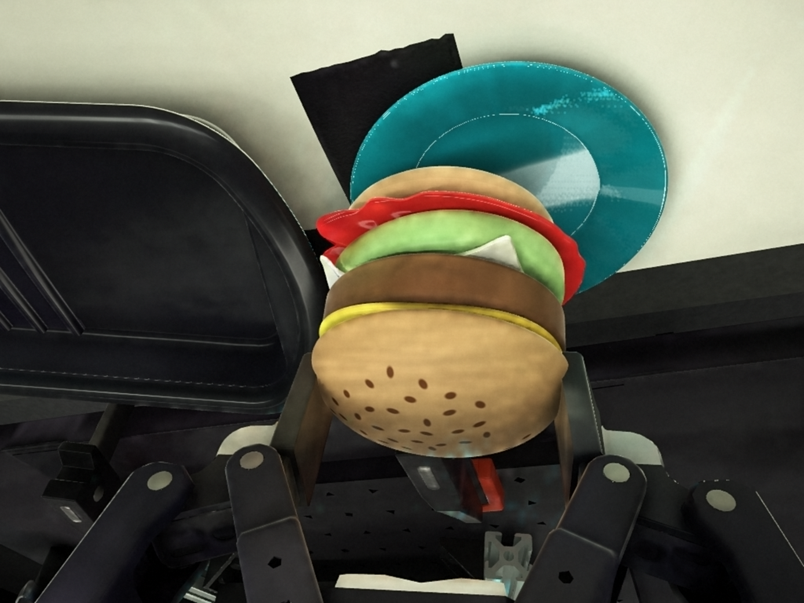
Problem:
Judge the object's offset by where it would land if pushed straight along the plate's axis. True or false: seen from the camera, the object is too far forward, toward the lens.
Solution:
True
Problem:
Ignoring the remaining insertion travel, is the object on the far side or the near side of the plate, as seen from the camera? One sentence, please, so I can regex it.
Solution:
It is on the near side.
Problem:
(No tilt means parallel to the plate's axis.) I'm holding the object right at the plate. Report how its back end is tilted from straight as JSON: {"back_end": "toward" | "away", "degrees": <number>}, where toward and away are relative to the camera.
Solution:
{"back_end": "away", "degrees": 12}
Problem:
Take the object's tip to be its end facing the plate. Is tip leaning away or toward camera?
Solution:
toward
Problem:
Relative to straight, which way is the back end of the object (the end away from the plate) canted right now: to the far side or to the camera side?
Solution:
Far side
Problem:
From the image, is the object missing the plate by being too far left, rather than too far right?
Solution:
Yes
